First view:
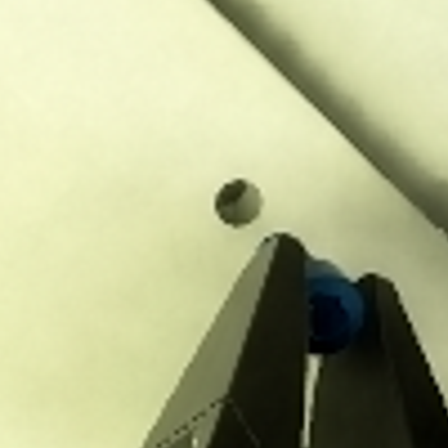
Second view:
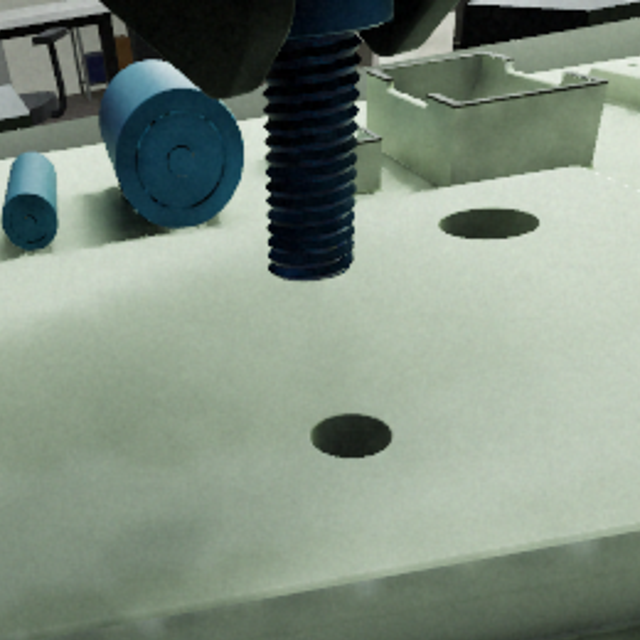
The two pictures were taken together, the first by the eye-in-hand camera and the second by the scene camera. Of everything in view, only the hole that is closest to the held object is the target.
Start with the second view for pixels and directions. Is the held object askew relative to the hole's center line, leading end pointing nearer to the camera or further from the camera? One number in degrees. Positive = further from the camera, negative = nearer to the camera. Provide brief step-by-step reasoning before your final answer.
If it were straight, the held object would be seen about 69° from end-on
It's seen about 70° from end-on
Its rear end leans 70 - 69 = 1° further from the camera, so its leading end points nearer to the camera
=> -1
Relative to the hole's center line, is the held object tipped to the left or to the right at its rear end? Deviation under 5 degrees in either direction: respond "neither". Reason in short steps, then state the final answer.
Leading end at (310, 267)
20 mm back along its center line: (310, 30)
If it were straight, that would be at (306, 31)
The difference has a component of 4.5 px to the right
At about 12.37 px/mm, that's 4.5 / 12.37 = 0.4 mm
Its rear end leans asin(0.4 / 20) = 1° that way, so its leading end points to the left
=> neither
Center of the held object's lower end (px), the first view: (278, 254)
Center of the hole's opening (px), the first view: (239, 203)
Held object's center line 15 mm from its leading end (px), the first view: (300, 285)
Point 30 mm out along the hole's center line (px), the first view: (278, 256)
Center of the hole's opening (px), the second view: (350, 434)
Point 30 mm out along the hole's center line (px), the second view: (355, 155)
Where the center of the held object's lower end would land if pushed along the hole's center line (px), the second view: (313, 437)
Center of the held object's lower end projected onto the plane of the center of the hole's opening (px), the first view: (252, 219)
